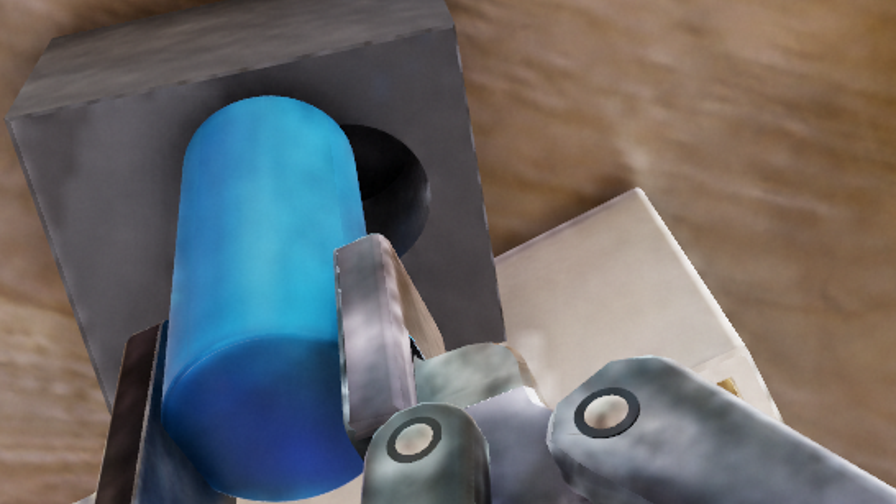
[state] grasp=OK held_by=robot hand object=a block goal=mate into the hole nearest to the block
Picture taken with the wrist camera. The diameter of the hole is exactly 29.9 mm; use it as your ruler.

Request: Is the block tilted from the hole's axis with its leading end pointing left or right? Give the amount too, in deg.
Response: left, 1°

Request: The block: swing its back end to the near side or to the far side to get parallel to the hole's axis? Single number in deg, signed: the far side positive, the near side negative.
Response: -7

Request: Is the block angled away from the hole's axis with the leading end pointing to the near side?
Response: yes

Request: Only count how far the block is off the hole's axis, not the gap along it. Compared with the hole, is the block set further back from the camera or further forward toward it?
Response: Further forward

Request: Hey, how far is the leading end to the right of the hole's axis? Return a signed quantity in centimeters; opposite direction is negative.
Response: -1.28

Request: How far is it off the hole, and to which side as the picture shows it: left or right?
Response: 12.8 mm to the left

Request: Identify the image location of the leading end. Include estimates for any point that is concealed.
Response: (269, 170)

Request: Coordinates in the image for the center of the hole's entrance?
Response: (345, 202)

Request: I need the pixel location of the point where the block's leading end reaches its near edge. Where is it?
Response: (263, 94)

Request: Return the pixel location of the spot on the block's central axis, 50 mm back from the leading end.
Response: (276, 370)

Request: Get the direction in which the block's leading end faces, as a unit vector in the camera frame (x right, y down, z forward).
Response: [-0.04, -0.52, 0.85]

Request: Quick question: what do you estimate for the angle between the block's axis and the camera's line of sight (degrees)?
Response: 32°

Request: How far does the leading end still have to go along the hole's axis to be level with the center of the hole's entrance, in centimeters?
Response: 0.21 cm

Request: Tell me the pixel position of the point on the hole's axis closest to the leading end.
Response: (345, 208)

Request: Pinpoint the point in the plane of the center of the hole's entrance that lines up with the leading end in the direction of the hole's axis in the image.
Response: (269, 164)
